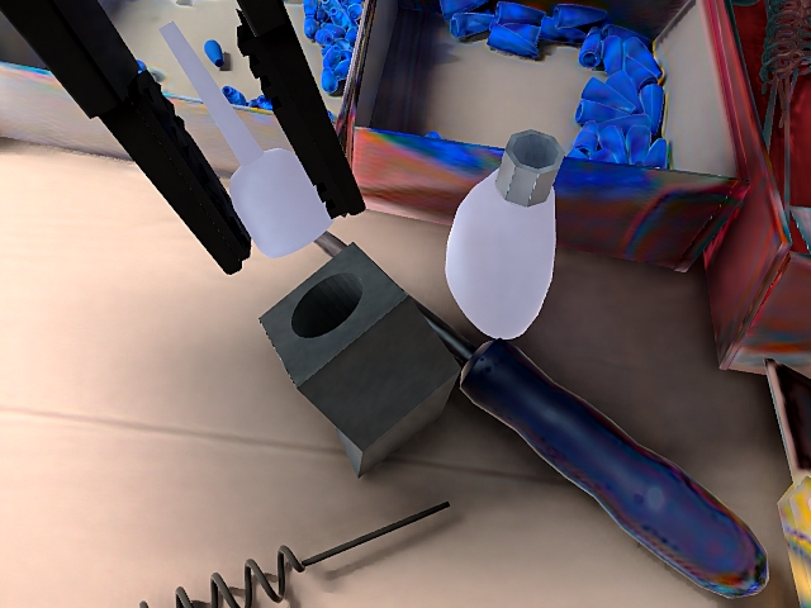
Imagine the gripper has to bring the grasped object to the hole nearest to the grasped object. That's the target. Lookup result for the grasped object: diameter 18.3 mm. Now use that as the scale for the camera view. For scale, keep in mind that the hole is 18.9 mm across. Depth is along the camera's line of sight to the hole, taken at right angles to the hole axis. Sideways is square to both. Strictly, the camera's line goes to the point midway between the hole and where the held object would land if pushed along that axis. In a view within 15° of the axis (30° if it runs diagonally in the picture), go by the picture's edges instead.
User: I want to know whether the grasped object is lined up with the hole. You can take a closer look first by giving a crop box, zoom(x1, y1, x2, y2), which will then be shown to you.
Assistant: zoom(80, 0, 560, 480)
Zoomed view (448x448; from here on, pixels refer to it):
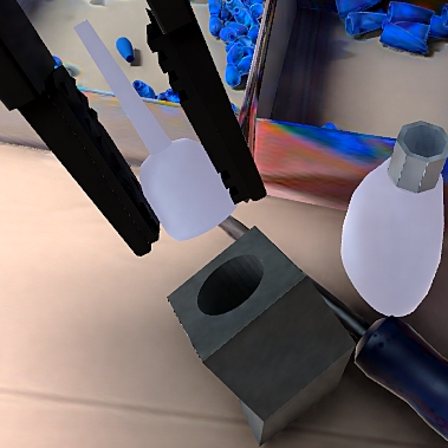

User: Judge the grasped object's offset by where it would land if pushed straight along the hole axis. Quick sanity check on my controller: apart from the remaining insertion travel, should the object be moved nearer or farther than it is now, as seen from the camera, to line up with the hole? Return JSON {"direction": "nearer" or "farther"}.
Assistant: {"direction": "nearer"}

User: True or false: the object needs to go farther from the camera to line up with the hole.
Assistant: False

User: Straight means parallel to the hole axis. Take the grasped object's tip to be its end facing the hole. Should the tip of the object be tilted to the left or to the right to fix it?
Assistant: The tip should be tilted to the right.

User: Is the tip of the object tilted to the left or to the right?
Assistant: The tip is tilted to the left.

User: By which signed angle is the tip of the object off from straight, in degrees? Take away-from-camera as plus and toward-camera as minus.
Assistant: -7°
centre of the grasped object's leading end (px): (205,216)
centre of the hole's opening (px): (230,284)
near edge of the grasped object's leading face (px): (215,227)
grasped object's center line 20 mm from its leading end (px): (155,139)
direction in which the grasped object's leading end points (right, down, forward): [0.44, 0.75, 0.50]
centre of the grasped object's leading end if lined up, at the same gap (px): (187,234)
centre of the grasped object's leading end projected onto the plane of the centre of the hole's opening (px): (246,267)
